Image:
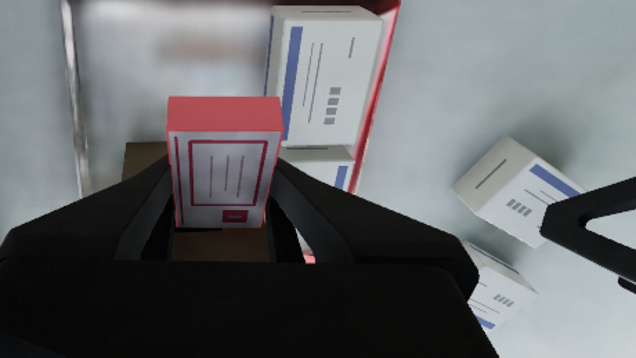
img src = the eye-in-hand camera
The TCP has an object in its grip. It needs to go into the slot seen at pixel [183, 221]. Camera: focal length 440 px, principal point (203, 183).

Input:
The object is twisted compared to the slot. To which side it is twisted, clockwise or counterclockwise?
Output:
Clockwise
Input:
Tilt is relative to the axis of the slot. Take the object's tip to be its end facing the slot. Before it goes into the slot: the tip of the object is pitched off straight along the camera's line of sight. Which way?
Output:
Away from the lens
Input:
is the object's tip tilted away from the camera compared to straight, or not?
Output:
yes
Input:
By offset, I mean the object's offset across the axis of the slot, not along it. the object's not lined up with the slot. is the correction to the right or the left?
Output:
to the left
